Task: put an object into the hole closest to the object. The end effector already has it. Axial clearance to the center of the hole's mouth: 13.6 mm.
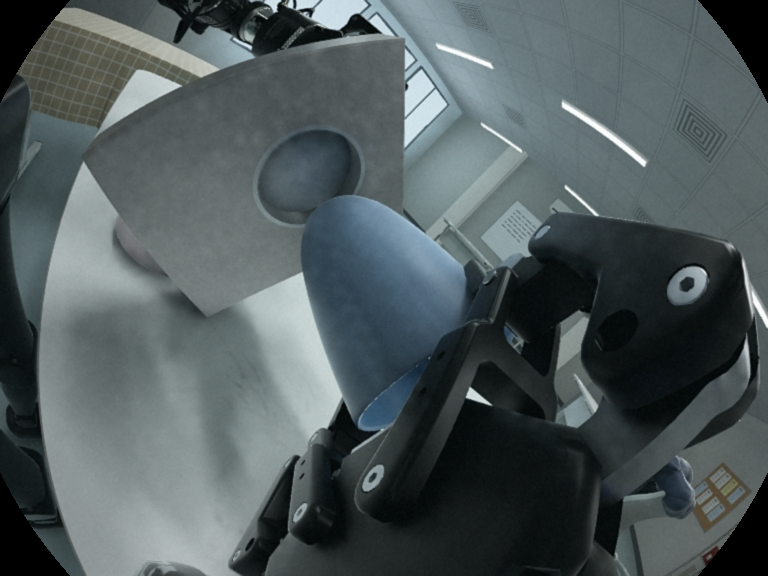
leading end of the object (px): (340, 228)
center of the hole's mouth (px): (311, 180)
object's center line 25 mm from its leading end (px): (356, 253)
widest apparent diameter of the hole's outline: 109 px
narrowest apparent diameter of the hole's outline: 87 px
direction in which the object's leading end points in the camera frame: [-0.46, -0.68, 0.57]
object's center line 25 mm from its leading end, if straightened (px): (357, 255)
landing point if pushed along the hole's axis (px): (331, 216)

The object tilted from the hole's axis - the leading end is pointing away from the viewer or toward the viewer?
away

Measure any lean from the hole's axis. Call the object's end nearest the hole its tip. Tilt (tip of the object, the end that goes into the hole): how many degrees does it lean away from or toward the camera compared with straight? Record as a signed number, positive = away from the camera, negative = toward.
5°

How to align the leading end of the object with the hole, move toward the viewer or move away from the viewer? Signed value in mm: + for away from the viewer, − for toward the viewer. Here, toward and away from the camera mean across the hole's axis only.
-32

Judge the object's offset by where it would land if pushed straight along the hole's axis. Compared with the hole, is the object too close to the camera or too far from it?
Too far
